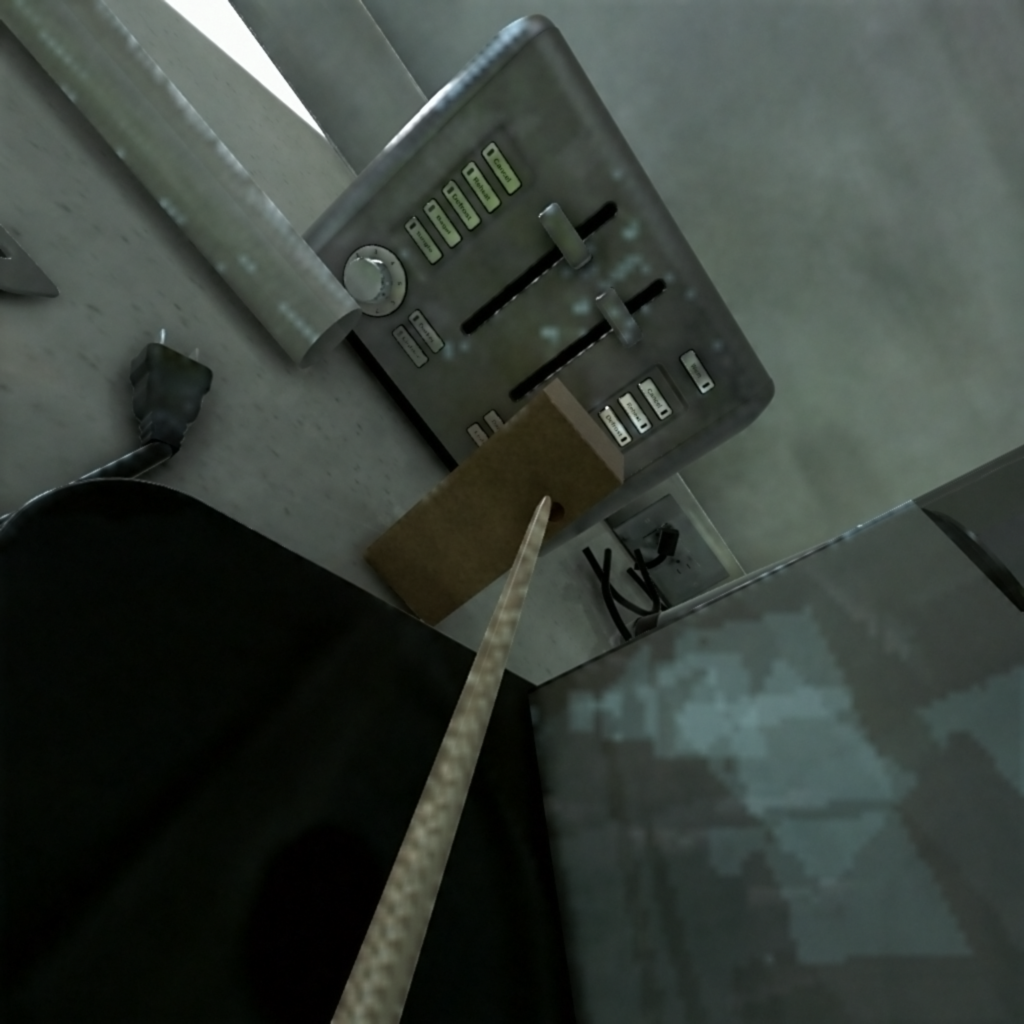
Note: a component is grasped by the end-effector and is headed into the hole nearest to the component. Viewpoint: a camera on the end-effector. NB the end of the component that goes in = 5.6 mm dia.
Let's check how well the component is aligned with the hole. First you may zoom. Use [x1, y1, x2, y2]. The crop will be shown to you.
[510, 450, 620, 560]
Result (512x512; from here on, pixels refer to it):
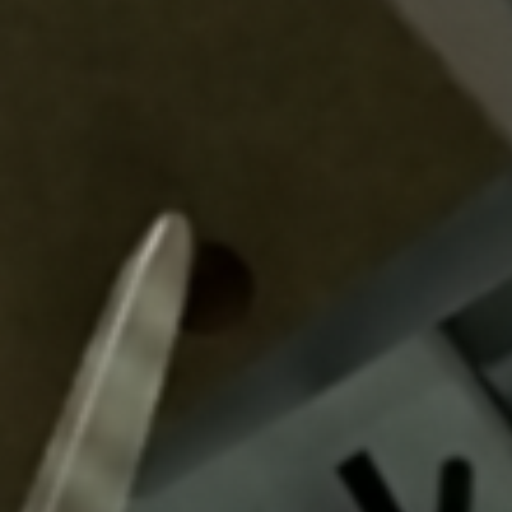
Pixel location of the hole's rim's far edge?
[186, 331]
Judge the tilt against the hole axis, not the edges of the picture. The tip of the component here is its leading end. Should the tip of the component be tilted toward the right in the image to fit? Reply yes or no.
yes
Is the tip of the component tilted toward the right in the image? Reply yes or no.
no
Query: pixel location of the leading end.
[173, 224]
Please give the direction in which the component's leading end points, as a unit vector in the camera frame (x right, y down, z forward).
[0.17, -0.35, 0.92]
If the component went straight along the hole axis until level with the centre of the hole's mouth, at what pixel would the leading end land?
[187, 193]
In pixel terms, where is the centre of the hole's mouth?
[204, 288]
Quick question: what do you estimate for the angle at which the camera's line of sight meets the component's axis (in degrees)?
20°
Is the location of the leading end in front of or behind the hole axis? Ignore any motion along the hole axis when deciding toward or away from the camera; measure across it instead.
in front
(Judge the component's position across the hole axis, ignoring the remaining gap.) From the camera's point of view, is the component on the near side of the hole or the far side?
The near side.
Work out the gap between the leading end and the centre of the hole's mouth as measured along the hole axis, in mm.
9 mm
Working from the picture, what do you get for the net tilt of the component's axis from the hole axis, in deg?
2°
